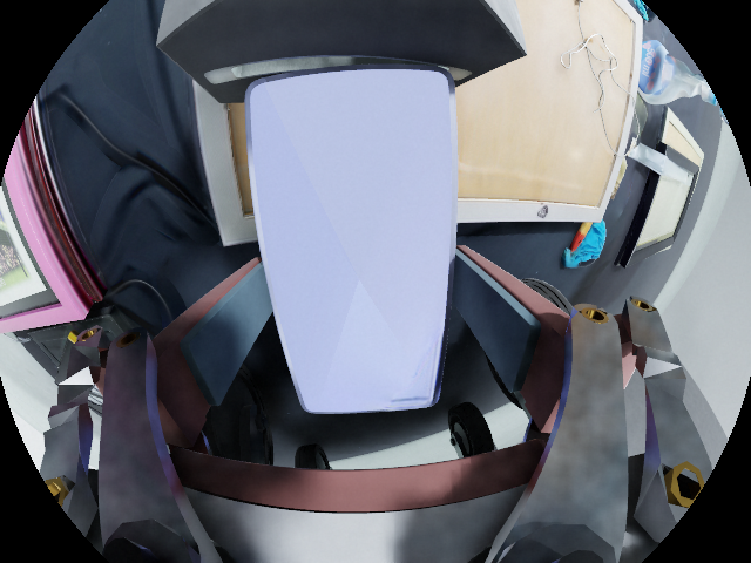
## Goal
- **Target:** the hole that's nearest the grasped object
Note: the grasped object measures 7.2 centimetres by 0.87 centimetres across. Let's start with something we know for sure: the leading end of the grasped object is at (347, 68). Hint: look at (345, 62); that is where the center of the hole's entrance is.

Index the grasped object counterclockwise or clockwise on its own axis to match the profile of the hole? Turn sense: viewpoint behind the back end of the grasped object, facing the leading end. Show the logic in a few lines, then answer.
Across its leading end, its midline runs from (252, 82) to (445, 69)
Matched to the hole, that would run from (247, 76) to (437, 75)
So it's rolled about 12° counterclockwise
Final answer: clockwise

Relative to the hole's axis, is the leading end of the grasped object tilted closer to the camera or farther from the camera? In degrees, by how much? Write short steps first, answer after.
If it were straight, the grasped object would be seen about 66° from end-on
It's seen about 68° from end-on
Its back end leans 68 - 66 = 2° farther from the camera, so its leading end points closer to the camera
Final answer: closer, 2°

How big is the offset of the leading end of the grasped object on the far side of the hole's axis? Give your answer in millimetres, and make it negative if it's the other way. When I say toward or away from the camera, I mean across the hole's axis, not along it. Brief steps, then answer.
Leading end at (347, 68), hole at (345, 62)
Gap along the axis ≈ 0.4 mm
Pushed straight in, it lands at (347, 67)
Its miss has a component of 4.6 px farther from the camera
Scale that way ≈ 1.14 px/mm
Offset = 4.6 / 1.14 = 4.0 mm
Final answer: 4.0

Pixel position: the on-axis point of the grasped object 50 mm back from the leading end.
(354, 205)

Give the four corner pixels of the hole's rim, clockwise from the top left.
(230, 68), (451, 68), (439, 76), (236, 78)

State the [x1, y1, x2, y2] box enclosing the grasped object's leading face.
[248, 65, 448, 85]

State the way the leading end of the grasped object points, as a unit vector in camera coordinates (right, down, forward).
[-0.04, -0.91, -0.40]

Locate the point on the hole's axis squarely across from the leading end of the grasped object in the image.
(345, 63)
